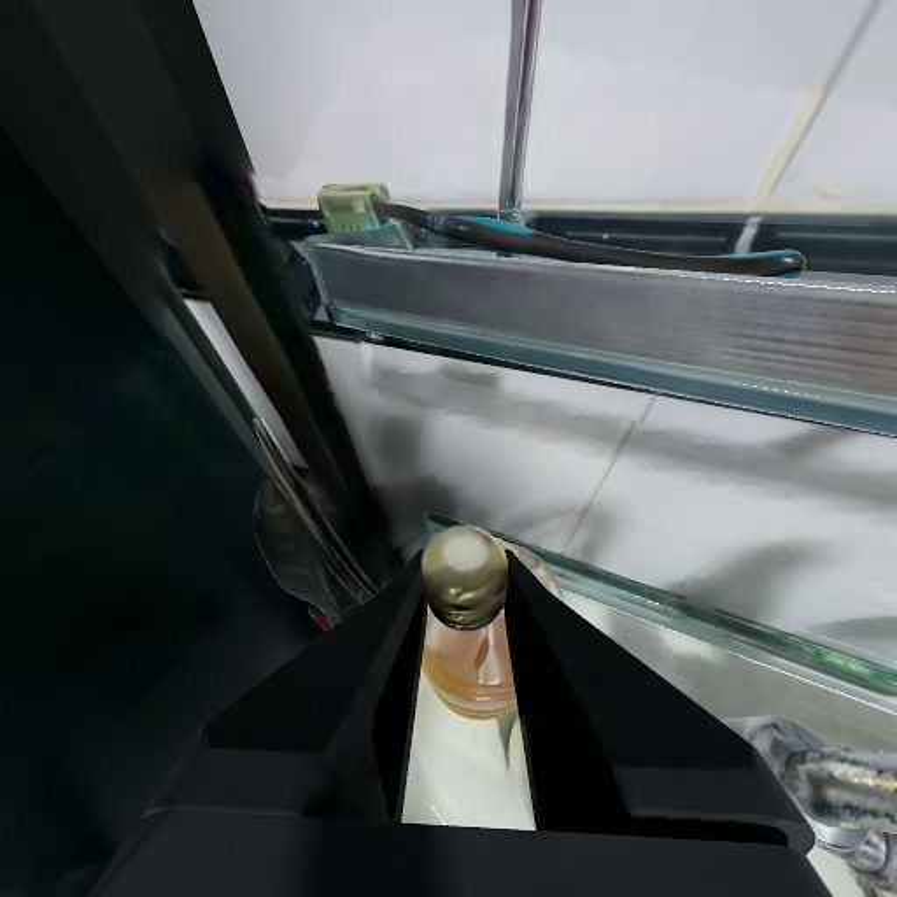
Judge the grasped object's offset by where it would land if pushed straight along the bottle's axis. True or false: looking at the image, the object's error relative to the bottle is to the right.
False

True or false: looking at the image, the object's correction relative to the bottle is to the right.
True

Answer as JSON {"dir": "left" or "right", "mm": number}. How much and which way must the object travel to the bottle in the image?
{"dir": "right", "mm": 9.5}

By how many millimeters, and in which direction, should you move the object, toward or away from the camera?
11.9 mm away from the camera

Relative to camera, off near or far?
Near
